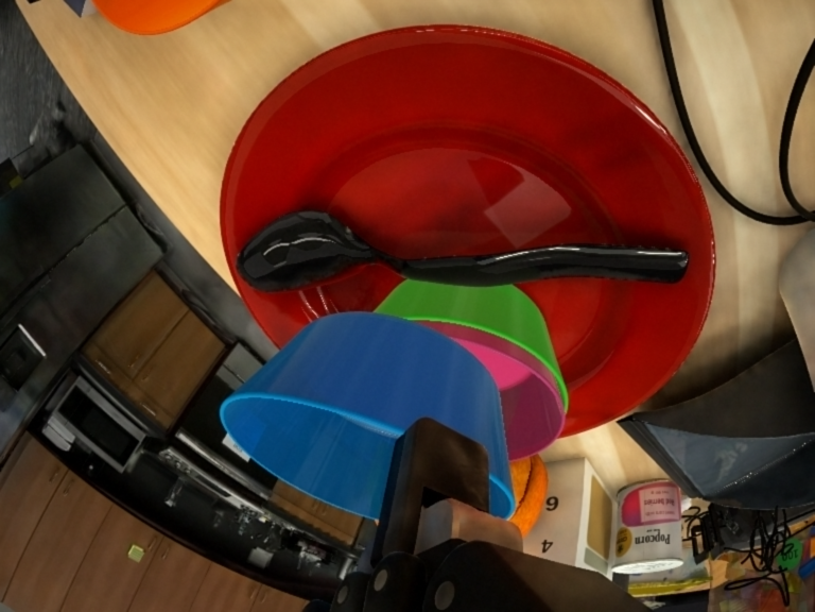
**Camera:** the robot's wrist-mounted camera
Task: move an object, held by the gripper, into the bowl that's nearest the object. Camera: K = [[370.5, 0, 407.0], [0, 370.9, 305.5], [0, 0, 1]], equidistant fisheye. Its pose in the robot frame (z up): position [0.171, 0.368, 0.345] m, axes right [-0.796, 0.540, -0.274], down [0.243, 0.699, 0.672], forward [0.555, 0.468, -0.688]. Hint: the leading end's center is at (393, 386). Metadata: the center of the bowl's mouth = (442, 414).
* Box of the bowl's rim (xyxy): [333, 334, 559, 463]
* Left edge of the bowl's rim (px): (332, 378)
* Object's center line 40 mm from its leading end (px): (365, 465)
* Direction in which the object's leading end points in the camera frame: [0.26, -0.67, 0.69]
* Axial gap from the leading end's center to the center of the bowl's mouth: 3.3 mm
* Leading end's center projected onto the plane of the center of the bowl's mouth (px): (395, 380)
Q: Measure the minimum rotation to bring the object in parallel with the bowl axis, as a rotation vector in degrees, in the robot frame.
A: [0, 1, 0]
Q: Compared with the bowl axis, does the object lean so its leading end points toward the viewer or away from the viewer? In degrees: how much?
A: 0°
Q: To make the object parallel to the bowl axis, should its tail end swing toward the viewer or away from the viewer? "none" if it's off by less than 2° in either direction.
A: none
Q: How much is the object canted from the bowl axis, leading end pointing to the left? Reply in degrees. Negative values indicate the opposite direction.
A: 1
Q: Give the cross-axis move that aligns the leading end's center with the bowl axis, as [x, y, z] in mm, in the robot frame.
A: [-7.8, 30.4, 0.0]
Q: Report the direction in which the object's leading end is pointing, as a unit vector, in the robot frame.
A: [0.02, 0.00, -1.00]
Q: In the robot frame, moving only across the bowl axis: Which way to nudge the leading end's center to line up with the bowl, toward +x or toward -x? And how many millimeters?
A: -x, 7.8 mm
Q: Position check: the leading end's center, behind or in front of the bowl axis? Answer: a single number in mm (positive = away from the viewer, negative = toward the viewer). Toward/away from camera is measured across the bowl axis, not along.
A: -17.6
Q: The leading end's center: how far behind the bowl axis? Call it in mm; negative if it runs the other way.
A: -17.6
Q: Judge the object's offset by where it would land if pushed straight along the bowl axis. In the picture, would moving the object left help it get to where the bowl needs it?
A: No
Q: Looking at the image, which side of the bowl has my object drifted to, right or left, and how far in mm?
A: Left, 26.0 mm
